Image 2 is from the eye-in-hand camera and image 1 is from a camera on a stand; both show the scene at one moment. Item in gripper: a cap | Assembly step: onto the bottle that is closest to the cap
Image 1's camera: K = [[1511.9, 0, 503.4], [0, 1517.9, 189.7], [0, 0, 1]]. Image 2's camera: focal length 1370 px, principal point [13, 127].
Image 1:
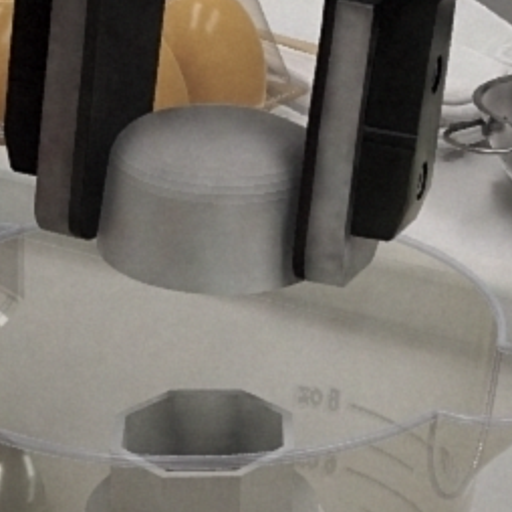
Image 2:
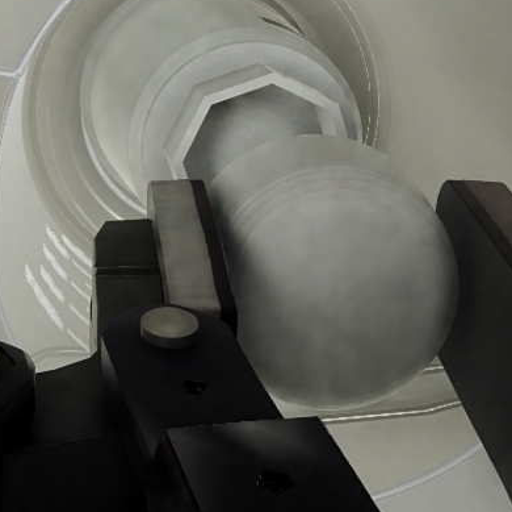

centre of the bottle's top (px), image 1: [204, 430]
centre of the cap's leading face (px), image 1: [217, 241]
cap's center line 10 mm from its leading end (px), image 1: [220, 174]
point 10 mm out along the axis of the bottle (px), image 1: [205, 365]
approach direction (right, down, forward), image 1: [-0.08, 0.94, 0.33]
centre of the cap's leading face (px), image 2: [311, 263]
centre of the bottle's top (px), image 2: [265, 165]
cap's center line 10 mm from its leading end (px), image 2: [327, 282]
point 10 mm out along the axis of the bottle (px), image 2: [279, 181]
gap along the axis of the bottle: 25.3 mm
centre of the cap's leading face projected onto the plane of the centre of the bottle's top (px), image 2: [271, 214]
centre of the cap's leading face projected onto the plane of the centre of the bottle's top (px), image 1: [214, 406]
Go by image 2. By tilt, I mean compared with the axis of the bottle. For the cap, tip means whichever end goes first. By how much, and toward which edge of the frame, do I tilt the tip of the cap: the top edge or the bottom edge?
2° toward the top edge
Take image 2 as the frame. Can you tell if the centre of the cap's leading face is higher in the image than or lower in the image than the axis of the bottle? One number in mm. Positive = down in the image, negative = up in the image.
7.0
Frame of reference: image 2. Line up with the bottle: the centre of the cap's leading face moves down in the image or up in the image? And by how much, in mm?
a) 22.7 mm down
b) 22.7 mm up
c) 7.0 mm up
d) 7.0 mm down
c
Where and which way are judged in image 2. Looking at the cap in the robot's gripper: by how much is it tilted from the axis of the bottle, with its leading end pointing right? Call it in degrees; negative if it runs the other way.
2
